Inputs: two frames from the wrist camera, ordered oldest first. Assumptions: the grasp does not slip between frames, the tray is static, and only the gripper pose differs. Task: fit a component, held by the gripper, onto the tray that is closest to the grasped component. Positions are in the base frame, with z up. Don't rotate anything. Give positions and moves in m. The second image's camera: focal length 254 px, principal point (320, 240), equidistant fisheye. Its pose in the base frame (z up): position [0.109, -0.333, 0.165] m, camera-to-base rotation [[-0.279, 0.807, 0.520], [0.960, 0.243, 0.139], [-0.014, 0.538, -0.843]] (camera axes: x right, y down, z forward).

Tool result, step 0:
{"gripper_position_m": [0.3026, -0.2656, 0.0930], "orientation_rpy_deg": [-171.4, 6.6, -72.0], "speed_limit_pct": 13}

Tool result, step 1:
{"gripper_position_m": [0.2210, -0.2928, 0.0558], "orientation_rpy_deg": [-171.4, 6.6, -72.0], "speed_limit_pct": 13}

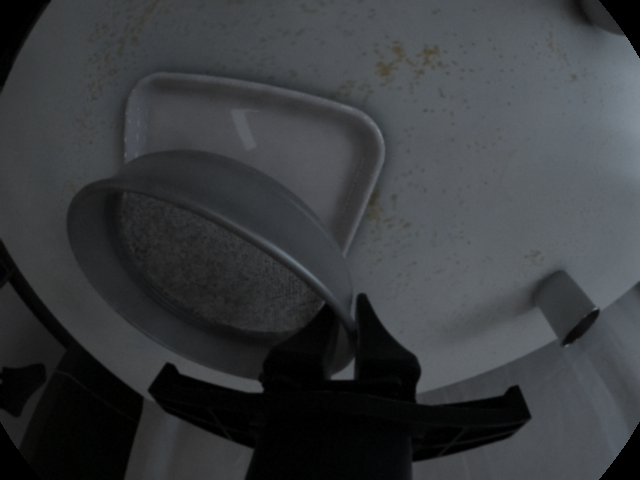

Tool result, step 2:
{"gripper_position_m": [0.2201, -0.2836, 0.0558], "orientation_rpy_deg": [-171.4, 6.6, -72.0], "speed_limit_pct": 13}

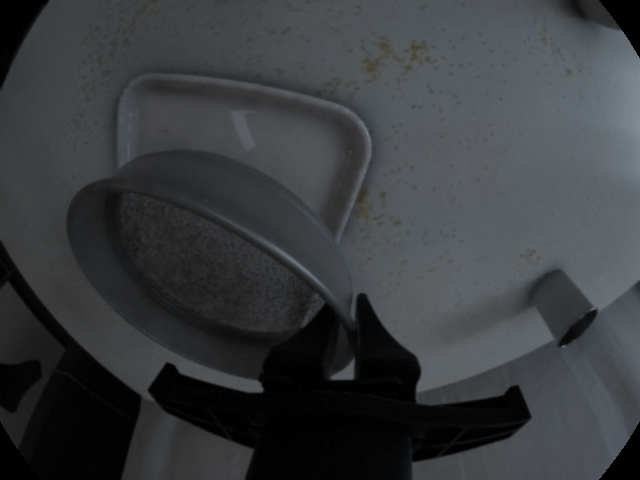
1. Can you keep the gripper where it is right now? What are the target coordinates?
[0.2201, -0.2836, 0.0558]
